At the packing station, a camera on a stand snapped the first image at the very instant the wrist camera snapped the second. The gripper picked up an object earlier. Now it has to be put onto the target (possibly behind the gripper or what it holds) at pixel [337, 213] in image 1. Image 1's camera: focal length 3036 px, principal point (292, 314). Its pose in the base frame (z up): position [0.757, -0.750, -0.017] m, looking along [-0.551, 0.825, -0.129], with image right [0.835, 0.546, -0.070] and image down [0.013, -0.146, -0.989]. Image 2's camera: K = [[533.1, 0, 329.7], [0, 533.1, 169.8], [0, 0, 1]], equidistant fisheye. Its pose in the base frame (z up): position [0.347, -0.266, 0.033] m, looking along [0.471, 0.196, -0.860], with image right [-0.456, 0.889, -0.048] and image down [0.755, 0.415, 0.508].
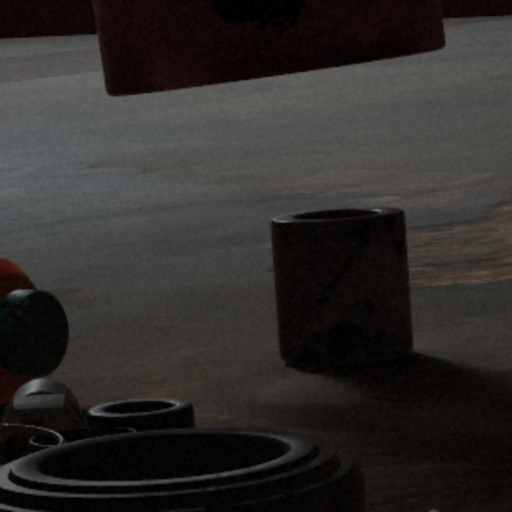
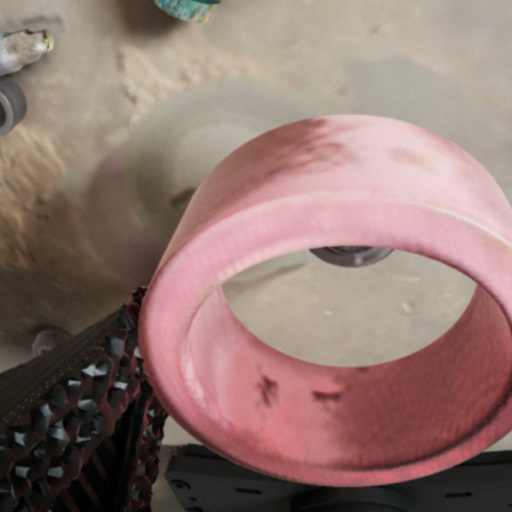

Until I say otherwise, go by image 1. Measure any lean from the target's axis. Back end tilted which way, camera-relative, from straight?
Away from the camera.

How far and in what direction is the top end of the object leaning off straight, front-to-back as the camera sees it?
1.7° away from the camera

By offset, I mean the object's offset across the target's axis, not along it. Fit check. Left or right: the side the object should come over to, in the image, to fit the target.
Right

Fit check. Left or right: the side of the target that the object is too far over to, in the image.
Left

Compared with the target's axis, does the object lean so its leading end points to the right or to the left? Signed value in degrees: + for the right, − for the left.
4.2

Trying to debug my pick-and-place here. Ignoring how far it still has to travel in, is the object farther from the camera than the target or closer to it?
Farther
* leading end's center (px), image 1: (276, 72)
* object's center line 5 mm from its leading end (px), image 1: (273, 48)
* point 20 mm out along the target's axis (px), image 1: (330, 116)
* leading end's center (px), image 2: (348, 275)
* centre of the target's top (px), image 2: (351, 228)
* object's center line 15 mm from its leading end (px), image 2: (349, 325)
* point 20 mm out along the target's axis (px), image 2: (349, 280)
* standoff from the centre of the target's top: 30 mm
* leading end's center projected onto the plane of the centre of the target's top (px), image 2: (351, 195)
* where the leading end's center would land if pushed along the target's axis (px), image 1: (286, 216)
